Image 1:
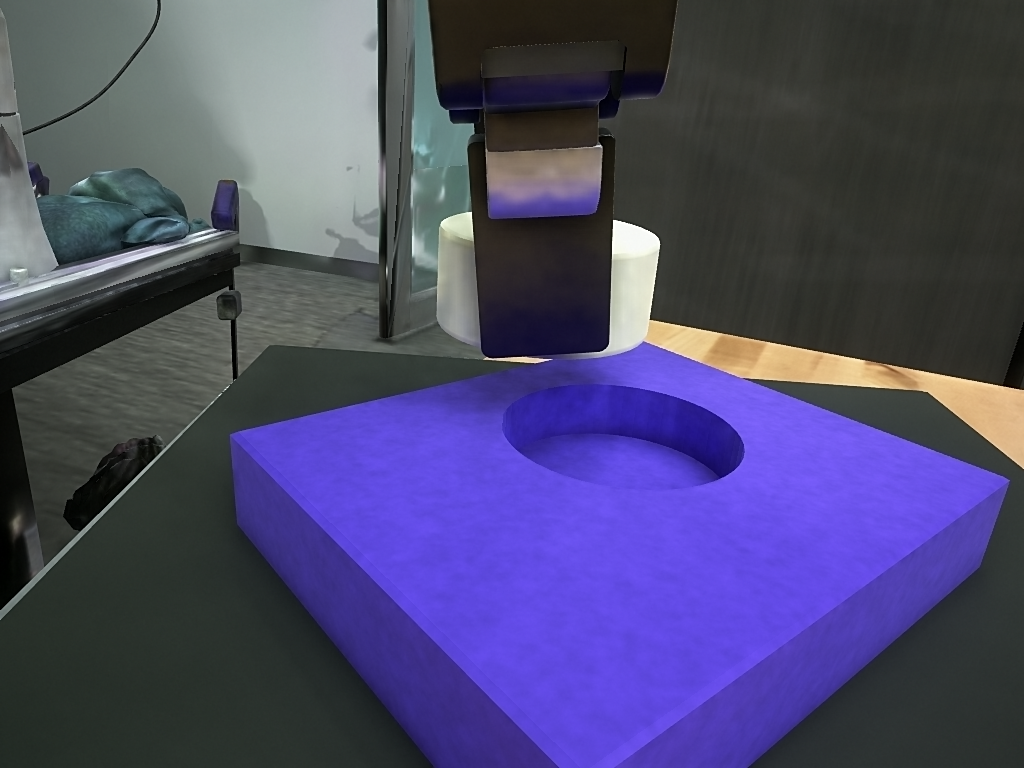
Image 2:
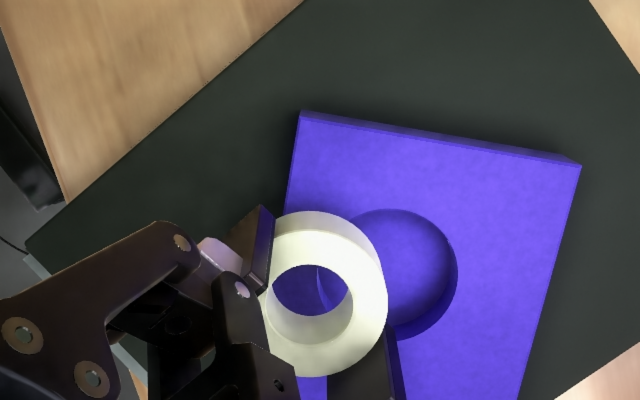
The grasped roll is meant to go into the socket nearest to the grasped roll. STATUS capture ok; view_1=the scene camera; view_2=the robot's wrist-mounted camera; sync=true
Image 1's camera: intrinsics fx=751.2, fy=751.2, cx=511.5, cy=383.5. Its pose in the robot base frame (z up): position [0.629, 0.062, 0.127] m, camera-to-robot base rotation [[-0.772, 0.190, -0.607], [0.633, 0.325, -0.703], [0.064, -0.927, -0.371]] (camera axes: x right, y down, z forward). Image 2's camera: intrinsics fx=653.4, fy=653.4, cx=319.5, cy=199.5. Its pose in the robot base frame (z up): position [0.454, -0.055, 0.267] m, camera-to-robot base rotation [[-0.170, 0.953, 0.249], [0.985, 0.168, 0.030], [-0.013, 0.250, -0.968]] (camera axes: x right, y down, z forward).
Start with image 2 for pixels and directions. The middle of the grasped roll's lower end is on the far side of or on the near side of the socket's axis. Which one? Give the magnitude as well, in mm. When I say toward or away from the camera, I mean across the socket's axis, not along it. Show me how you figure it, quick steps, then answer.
Image 2: leading end at [310, 279], socket at [387, 277]
Image 1: leading end at [541, 324], socket at [621, 429]
Let g be the gap along the axis, d the offset away from image 2's camera, and s the offset to the right in image 2
s ≈ -24.1 mm
In image 2 it looks -4.4 mm out along the axis: 0.37 g + 0.92 d + 0.14 s = -4.4
In image 1 it looks 19.5 mm out along the axis: 0.91 g - 0.37 d - 0.17 s = 19.5
Solving: g = 14.2 mm, d = -6.8 mm
Answer: 6.8 mm to the near side
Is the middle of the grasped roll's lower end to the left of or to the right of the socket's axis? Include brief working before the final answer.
Leading end at [310, 279], socket at [387, 277]
Gap along the axis ≈ 14.0 mm
Pushed straight in, it lands at [311, 263]
Its miss has a component of 74.3 px left
Scale that way ≈ 3.08 px/mm
Offset = 74.3 / 3.08 = 24.1 mm
Answer: Left
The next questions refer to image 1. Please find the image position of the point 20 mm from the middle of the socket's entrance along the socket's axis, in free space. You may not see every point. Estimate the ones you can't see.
[634, 330]
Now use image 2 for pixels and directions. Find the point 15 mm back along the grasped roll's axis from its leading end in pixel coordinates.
[309, 299]
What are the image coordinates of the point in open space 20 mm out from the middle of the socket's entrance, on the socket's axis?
[393, 301]
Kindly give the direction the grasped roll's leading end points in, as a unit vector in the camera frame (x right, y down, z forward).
[0.01, -0.25, 0.97]
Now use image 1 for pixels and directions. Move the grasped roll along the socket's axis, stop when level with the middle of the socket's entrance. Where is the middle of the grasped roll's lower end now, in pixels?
[536, 386]
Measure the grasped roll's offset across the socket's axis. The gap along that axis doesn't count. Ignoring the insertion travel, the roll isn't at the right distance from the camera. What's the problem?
It's too far from the camera.
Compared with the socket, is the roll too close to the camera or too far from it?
Too far
